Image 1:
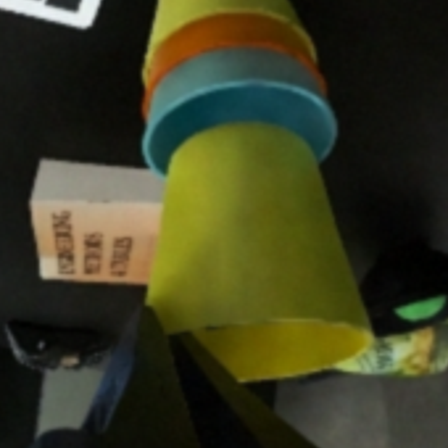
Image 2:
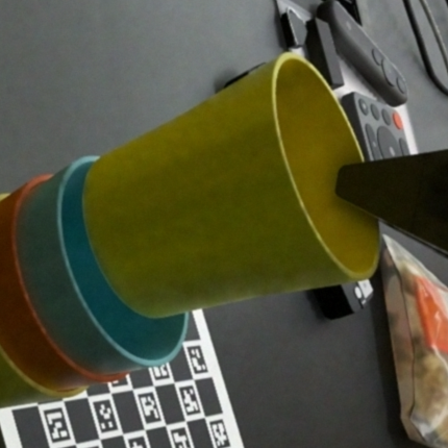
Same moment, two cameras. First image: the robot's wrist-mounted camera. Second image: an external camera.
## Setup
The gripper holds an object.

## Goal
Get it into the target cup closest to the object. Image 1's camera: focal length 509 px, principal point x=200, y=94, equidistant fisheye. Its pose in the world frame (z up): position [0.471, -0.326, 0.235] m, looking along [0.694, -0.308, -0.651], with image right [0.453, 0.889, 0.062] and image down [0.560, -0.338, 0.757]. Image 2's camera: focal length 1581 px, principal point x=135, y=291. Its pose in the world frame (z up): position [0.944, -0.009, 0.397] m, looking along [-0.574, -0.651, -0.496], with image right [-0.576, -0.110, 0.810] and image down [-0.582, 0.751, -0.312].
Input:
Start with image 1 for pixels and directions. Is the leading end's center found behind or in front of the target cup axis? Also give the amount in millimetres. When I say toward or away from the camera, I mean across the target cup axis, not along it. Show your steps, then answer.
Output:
Image 1: leading end at x=241, y=163, target cup at x=241, y=147
Image 2: leading end at x=123, y=239, target cup at x=126, y=259
Let g be the gap along the axis, d the offset away from image 1's camera, and s the offset to the right in image 1
s ≈ -0.5 mm
In image 1 it looks 6.6 mm out along the axis: 0.83 g + 0.56 d = 6.6
In image 2 it looks -6.8 mm across the axis (down is positive): -0.93 d + 0.36 s = -6.8
Solving: g = 3.1 mm, d = 7.1 mm
Answer: 7.1 mm behind
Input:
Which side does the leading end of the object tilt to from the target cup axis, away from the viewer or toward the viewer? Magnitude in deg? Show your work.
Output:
If it were straight, the object would be seen about 58° from end-on
It's seen about 54° from end-on
Its tail end leans 58 - 54 = 4° toward the viewer, so its leading end points away from the viewer
Answer: 4 deg away
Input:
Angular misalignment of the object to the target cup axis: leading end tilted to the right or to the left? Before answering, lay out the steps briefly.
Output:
Leading end at x=241, y=163
50 mm back along its center line: x=250, y=276
If it were straight, that would be at x=256, y=278
The difference has a component of 6.0 px to the left
At about 2.81 px/mm, that's 6.0 / 2.81 = 2.1 mm
Its tail end leans asin(2.1 / 50) = 2° that way, so its leading end points to the right
Answer: right
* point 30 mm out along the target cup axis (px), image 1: x=249, y=213
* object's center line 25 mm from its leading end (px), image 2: x=185, y=218
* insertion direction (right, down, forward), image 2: [-0.81, 0.31, 0.50]
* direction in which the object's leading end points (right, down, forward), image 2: [-0.85, 0.29, 0.44]
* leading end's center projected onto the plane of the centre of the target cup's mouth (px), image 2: x=116, y=242
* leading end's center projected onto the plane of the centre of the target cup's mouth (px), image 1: x=241, y=157
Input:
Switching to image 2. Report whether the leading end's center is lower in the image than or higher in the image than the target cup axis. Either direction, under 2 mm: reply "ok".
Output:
higher
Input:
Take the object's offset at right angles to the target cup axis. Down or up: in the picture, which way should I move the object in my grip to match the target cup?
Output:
down
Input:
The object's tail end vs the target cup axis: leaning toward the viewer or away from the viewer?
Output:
away
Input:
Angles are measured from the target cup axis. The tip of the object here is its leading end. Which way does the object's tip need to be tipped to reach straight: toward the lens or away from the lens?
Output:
Away from the lens, by 3°.
